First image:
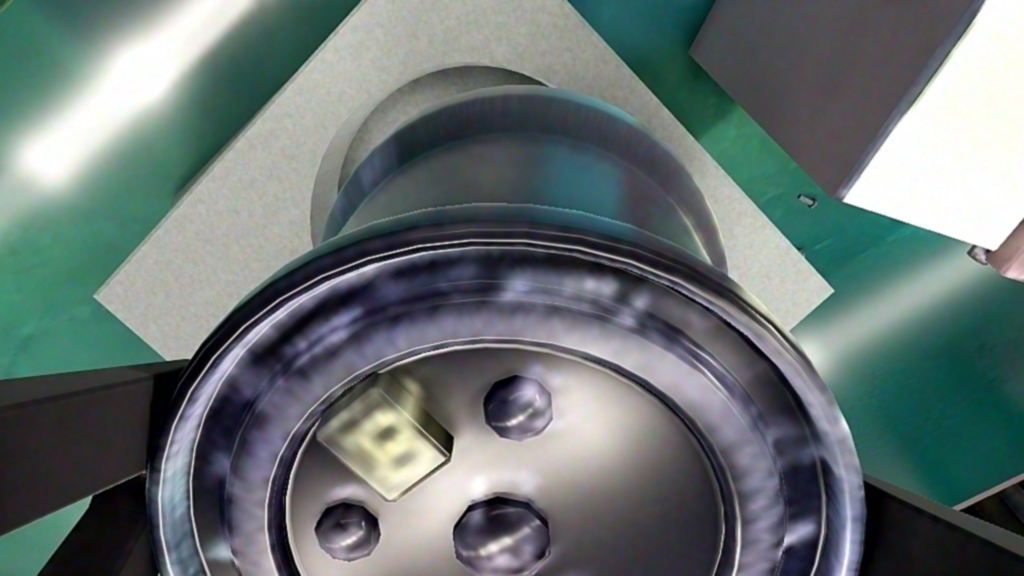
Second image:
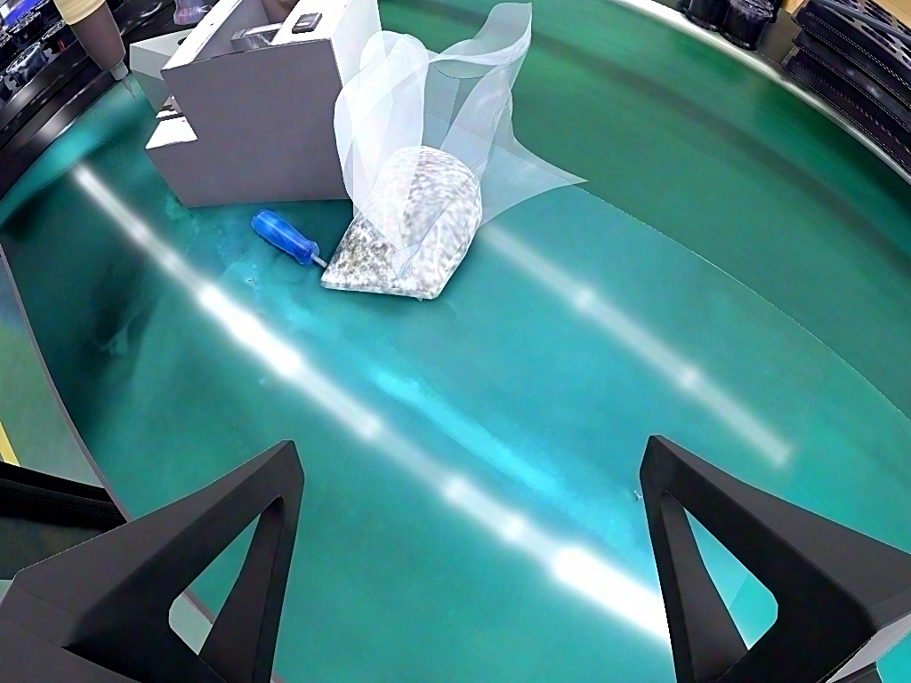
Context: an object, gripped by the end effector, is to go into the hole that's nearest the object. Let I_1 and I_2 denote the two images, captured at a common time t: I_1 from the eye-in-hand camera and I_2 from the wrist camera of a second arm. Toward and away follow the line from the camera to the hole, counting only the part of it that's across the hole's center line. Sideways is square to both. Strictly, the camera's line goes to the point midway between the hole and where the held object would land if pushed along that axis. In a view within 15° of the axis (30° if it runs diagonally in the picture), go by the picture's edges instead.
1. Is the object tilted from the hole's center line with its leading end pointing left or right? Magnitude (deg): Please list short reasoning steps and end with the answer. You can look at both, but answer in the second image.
Leading end at [203, 17]
20 mm back along its center line: [202, 1]
If it were straight, that would be at [205, 1]
The difference has a component of 2.8 px left
At about 0.84 px/mm, that's 2.8 / 0.84 = 3.3 mm
Its back end leans asin(3.3 / 20) = 9° that way, so its leading end points right
Final answer: right, 9 degrees
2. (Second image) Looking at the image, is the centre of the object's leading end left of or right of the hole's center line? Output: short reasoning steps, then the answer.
Leading end at [203, 17], hole at [206, 40]
Gap along the axis ≈ 33.0 mm
Pushed straight in, it lands at [201, 43]
Its miss has a component of 4.0 px left
Scale that way ≈ 0.81 px/mm
Offset = 4.0 / 0.81 = 4.9 mm
Final answer: left
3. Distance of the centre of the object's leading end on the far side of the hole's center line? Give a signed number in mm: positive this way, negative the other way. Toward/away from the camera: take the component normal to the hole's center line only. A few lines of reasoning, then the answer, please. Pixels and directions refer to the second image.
Leading end at [203, 17], hole at [206, 40]
Gap along the axis ≈ 33.0 mm
Pushed straight in, it lands at [201, 43]
Its miss has a component of 2.1 px closer to the camera
Scale that way ≈ 0.2 px/mm
Offset = 2.1 / 0.2 = 10.5 mm
Final answer: -10.5
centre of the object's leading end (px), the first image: [521, 279]
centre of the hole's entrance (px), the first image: [470, 228]
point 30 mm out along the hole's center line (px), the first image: [461, 255]
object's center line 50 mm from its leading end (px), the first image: [509, 435]
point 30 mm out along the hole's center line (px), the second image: [207, 17]
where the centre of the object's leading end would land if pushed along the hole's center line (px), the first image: [520, 245]
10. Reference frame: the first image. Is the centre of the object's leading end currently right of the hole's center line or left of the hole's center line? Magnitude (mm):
right, 11.1 mm
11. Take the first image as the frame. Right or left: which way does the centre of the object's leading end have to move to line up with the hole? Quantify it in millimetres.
left, 11.1 mm
